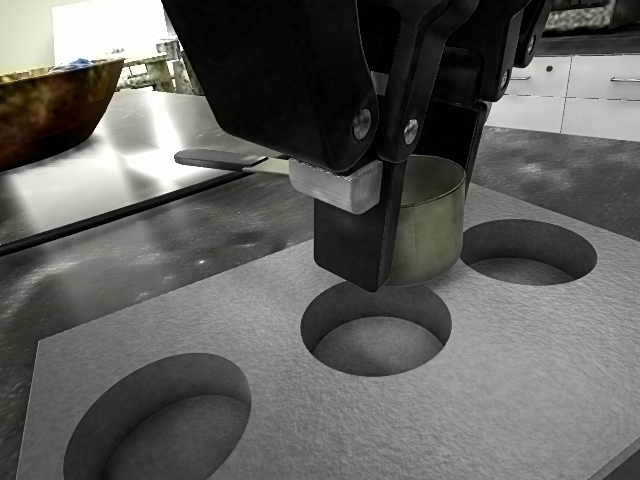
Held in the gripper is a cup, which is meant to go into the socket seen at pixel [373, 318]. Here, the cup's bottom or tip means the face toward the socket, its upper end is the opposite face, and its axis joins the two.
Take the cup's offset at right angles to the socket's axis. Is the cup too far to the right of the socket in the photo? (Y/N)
Y

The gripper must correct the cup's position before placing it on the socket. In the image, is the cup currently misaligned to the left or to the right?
To the right

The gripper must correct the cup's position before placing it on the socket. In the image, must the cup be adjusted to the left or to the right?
To the left

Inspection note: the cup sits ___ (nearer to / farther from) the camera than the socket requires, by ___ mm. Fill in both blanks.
Farther from, 25 mm

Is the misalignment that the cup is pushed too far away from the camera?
Yes

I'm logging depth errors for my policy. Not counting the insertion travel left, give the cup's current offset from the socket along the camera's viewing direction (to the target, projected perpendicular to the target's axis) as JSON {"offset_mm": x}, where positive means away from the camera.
{"offset_mm": 25}
